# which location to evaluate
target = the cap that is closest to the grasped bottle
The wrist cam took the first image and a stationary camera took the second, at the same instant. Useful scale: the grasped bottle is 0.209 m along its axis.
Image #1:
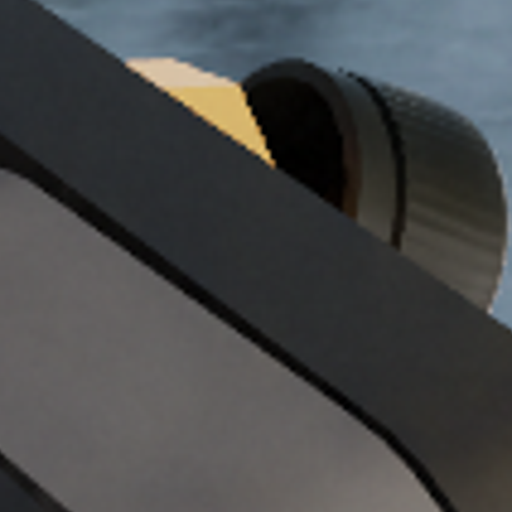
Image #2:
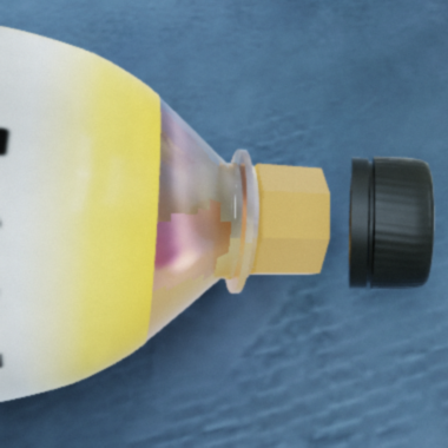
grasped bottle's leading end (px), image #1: (189, 190)
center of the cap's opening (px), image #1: (258, 210)
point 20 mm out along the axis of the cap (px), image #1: (69, 161)
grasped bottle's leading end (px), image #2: (315, 222)
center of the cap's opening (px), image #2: (349, 222)
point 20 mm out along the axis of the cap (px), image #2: (255, 221)
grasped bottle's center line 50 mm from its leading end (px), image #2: (46, 214)
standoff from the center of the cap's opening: 7.5 mm
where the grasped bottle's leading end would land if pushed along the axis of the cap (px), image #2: (349, 222)
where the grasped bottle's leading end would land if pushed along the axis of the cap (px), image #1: (258, 208)
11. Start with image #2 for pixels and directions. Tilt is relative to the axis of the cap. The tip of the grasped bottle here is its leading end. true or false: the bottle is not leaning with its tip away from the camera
false
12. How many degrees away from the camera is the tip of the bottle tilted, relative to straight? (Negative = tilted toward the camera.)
18.1°
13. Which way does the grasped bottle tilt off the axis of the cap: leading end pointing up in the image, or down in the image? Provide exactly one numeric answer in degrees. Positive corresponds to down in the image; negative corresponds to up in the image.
1.1
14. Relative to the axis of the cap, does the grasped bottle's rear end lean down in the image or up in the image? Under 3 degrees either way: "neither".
neither
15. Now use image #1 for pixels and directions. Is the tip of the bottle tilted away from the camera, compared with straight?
Yes
